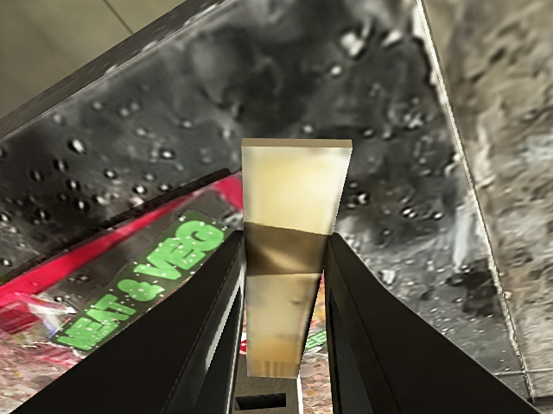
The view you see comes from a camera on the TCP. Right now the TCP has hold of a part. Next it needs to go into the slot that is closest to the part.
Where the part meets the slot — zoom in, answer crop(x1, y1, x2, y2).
crop(160, 184, 390, 414)
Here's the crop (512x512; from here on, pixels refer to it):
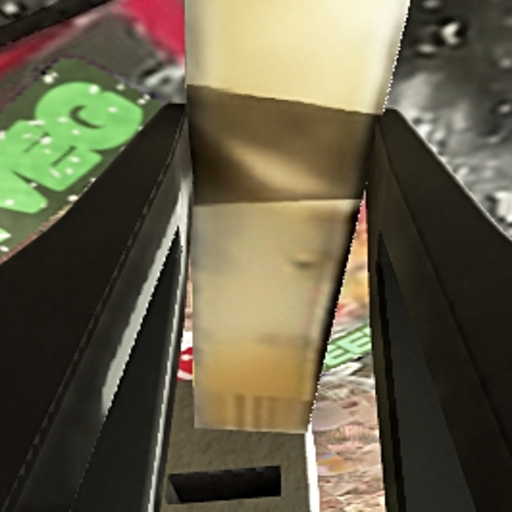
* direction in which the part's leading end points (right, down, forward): [-0.04, 0.66, 0.75]
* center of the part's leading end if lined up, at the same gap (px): [200, 419]
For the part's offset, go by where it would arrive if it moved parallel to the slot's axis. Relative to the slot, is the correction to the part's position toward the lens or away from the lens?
Away from the lens
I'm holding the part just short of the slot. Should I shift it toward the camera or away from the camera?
I should shift it away from the camera.
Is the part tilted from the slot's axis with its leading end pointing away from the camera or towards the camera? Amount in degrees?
6.2 degrees away
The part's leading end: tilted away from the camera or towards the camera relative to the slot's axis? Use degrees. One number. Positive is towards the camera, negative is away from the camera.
-6.2
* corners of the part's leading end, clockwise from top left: [195, 413], [307, 419], [307, 436], [194, 429]
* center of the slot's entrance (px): [223, 484]
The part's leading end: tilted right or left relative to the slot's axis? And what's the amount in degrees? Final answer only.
6.8 degrees left
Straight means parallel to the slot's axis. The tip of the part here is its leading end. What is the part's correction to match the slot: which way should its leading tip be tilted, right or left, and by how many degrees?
Right, 6.8 degrees
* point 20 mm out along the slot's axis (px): [210, 448]
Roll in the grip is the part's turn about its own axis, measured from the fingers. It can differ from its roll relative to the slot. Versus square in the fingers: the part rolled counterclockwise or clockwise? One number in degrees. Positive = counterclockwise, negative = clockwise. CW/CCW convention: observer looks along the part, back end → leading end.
-0.7
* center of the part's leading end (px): [251, 424]
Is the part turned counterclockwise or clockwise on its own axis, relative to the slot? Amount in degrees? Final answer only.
4.7 degrees clockwise
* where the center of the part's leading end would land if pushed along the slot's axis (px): [269, 489]
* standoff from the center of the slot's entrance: 33.9 mm
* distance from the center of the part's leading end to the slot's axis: 10.2 mm
